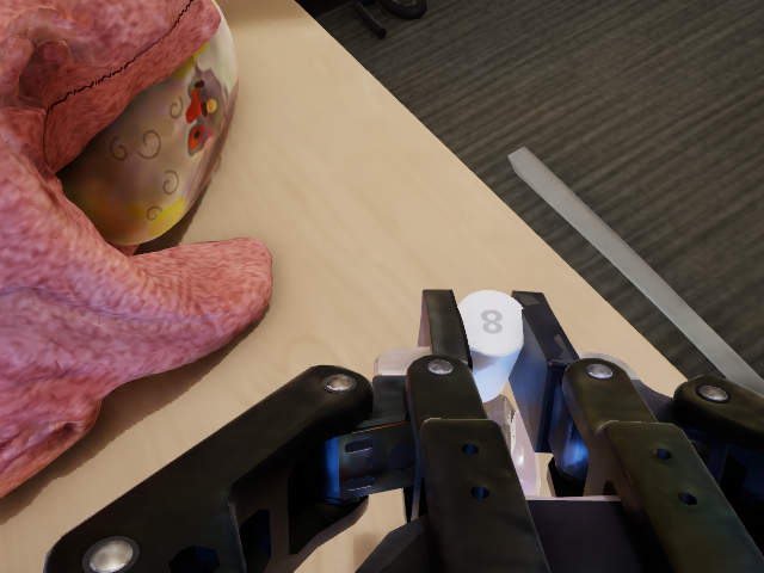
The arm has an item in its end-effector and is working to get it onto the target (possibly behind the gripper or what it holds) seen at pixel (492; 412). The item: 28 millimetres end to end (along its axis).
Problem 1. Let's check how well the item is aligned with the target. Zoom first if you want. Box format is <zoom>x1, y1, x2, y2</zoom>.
<zoom>380, 270, 620, 510</zoom>
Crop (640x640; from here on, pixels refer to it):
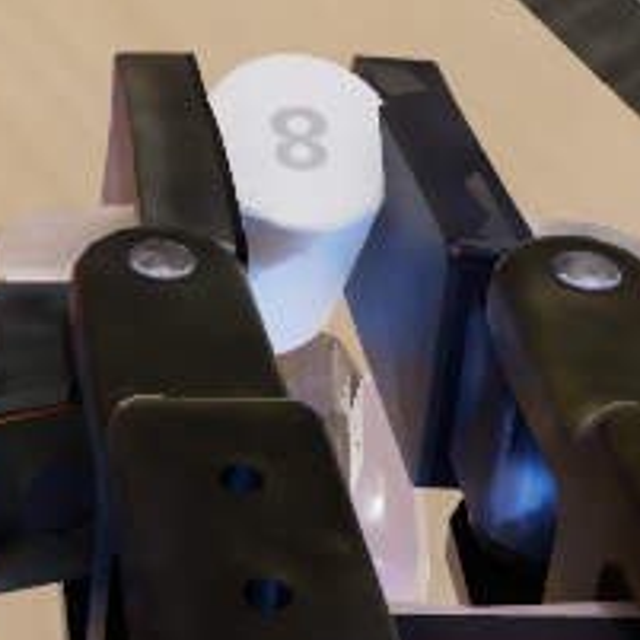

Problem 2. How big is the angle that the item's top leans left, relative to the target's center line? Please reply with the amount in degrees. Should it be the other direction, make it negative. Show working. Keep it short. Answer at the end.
Leading end at (248, 270)
20 mm back along its center line: (284, 178)
If it were straight, that would be at (235, 163)
The difference has a component of 46.7 px right
At about 11.49 px/mm, that's 46.7 / 11.49 = 4.1 mm
Its top leans asin(4.1 / 20) = 12° that way, so its leading end points left
So: -12

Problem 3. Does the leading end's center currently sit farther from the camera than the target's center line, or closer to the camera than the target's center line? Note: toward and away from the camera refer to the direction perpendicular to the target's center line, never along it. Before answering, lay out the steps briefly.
Leading end at (248, 270), target at (300, 379)
Gap along the axis ≈ 31.9 mm
Pushed straight on, it lands at (265, 405)
Its miss has a component of 23.1 px closer to the camera
Scale that way ≈ 8.37 px/mm
Offset = 23.1 / 8.37 = 2.8 mm
So: closer

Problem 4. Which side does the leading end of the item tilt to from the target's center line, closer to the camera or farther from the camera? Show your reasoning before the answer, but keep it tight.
Leading end at (248, 270)
20 mm back along its center line: (284, 178)
If it were straight, that would be at (235, 163)
The difference has a component of 16.7 px closer to the camera
At about 9.8 px/mm, that's 16.7 / 9.8 = 1.7 mm
Its top leans asin(1.7 / 20) = 5° that way, so its leading end points farther from the camera
So: farther
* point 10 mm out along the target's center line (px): (297, 340)
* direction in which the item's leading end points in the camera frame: [-0.04, 0.51, 0.86]
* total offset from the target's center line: 5.0 mm
